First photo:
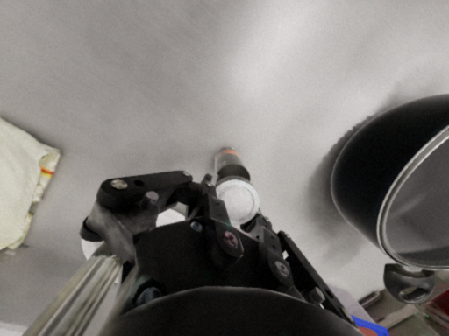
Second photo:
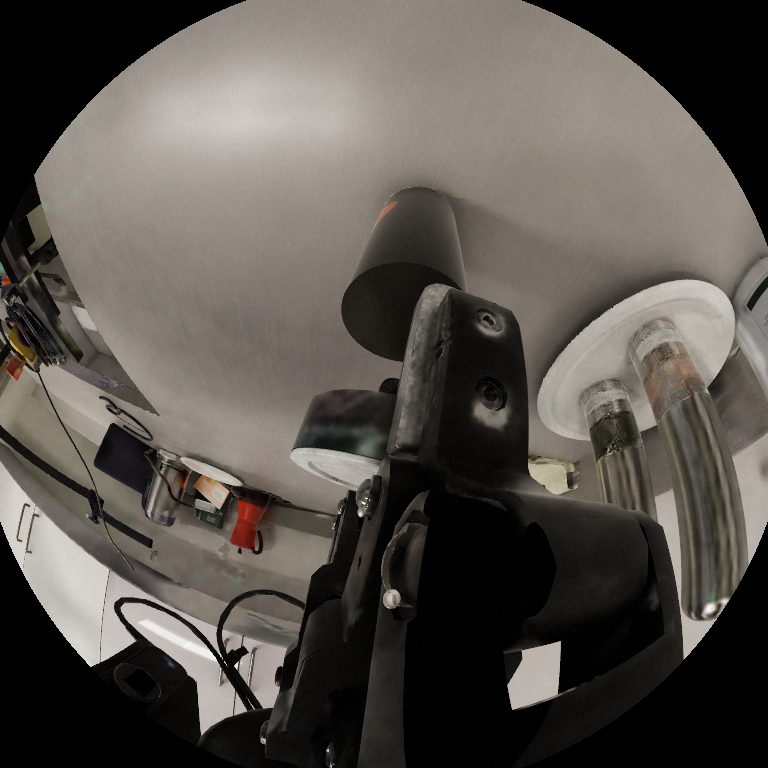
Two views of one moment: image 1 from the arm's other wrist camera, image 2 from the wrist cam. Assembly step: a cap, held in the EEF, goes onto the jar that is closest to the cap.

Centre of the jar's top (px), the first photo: (232, 180)
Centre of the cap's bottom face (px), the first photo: (233, 197)
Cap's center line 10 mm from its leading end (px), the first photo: (234, 202)
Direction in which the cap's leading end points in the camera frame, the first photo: [0.01, -0.22, 0.97]
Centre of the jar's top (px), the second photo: (405, 319)
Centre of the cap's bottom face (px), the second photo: (390, 433)
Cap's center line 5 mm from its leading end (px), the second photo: (385, 453)
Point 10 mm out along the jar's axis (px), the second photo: (402, 342)
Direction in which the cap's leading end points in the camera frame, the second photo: [0.23, -0.84, 0.48]
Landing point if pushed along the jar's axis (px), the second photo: (404, 327)
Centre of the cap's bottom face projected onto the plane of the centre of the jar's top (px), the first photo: (230, 179)
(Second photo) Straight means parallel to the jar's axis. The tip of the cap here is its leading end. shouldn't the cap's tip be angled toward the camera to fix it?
no
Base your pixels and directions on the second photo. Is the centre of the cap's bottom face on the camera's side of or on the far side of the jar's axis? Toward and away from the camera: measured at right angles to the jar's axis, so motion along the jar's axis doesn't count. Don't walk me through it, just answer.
Far side
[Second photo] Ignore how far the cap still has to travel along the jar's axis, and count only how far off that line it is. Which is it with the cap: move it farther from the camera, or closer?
Move it closer to the camera, 3.5 mm.
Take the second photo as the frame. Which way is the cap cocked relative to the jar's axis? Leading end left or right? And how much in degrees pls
Right, 5°
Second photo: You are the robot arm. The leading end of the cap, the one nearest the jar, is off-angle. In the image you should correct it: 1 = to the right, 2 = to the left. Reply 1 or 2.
2
